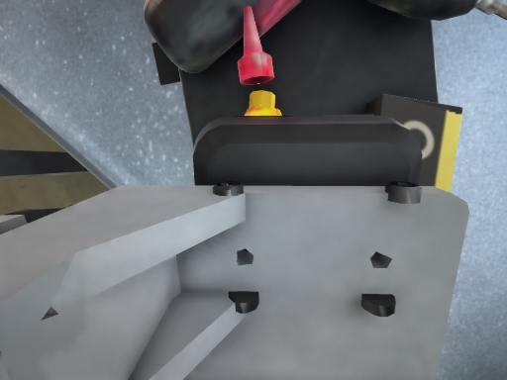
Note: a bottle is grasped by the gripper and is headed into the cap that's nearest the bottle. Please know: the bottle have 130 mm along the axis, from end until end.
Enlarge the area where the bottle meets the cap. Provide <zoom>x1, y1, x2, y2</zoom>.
<zoom>220, 50, 320, 150</zoom>
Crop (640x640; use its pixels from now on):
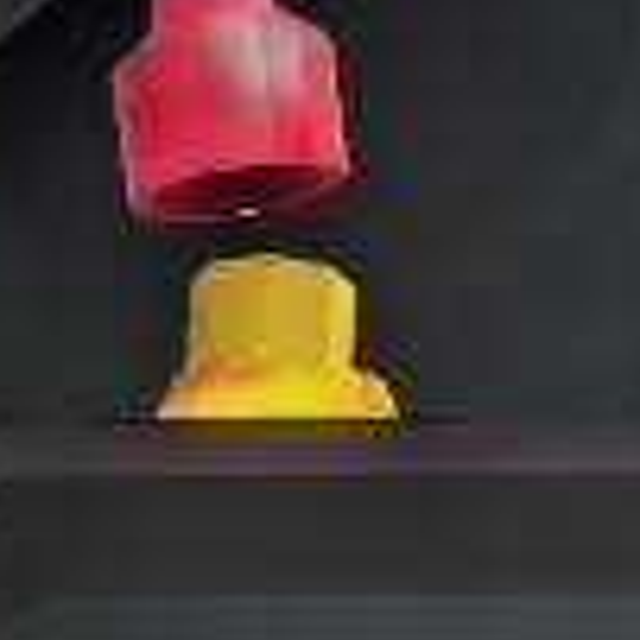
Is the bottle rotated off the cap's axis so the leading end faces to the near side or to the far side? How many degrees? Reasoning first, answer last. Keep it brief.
If it were straight, the bottle would be seen about 81° from end-on
It's seen about 70° from end-on
Its rear end leans 81 - 70 = 11° to the near side, so its leading end points to the far side
Answer: 11 degrees to the far side
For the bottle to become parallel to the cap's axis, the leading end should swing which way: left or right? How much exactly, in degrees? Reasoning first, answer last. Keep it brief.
Leading end at (272, 286)
10 mm back along its center line: (267, 393)
If it were straight, that would be at (285, 396)
The difference has a component of 17.7 px left
At about 10.58 px/mm, that's 17.7 / 10.58 = 1.7 mm
Its rear end leans asin(1.7 / 10) = 10° that way, so its leading end points right
Answer: 10 degrees left
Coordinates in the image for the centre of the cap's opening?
(238, 190)
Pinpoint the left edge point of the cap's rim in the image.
(146, 203)
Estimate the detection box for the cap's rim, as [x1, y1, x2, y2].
[147, 163, 329, 213]
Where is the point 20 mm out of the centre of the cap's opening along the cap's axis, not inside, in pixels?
(264, 416)
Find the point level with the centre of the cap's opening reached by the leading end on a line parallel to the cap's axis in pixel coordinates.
(262, 195)
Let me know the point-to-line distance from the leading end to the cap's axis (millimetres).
4.0
